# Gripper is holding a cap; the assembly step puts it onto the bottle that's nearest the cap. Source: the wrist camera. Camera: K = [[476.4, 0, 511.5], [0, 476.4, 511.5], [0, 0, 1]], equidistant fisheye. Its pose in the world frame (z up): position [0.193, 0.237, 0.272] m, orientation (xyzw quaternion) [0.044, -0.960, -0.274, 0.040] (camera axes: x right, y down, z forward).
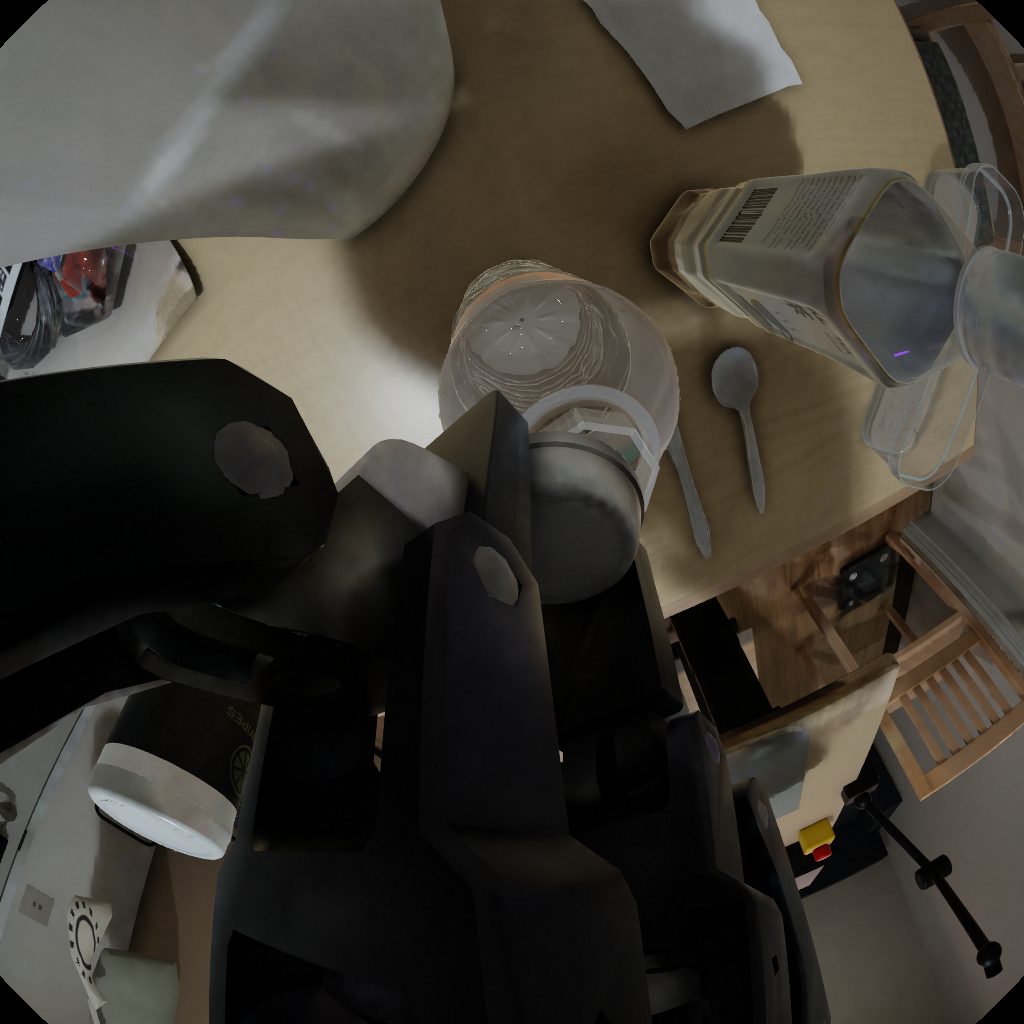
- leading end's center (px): (553, 505)
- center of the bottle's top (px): (594, 483)
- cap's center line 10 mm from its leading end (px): (552, 547)
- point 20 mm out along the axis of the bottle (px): (621, 550)
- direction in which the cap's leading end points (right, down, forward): [0.08, -0.64, 0.76]
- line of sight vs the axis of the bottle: 31 degrees
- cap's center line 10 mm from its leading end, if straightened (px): (561, 540)
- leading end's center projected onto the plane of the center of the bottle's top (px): (549, 491)
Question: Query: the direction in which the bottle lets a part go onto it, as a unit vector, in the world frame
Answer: [0.00, 0.00, -1.00]
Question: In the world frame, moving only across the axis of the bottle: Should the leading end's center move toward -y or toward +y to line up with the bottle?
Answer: -y
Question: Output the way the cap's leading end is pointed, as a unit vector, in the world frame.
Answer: [-0.12, -0.15, -0.98]
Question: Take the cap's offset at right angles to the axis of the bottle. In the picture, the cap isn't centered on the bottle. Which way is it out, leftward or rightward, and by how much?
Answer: Leftward, 8.0 mm
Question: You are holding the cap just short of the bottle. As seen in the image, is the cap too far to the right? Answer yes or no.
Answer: No
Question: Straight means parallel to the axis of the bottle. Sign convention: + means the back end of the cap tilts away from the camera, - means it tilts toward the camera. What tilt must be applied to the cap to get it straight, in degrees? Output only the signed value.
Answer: -5
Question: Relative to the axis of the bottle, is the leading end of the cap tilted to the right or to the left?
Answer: right
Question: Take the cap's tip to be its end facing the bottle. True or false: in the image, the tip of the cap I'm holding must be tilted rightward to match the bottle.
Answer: False
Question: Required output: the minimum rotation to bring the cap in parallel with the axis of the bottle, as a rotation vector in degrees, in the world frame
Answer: [9, -7, 0]
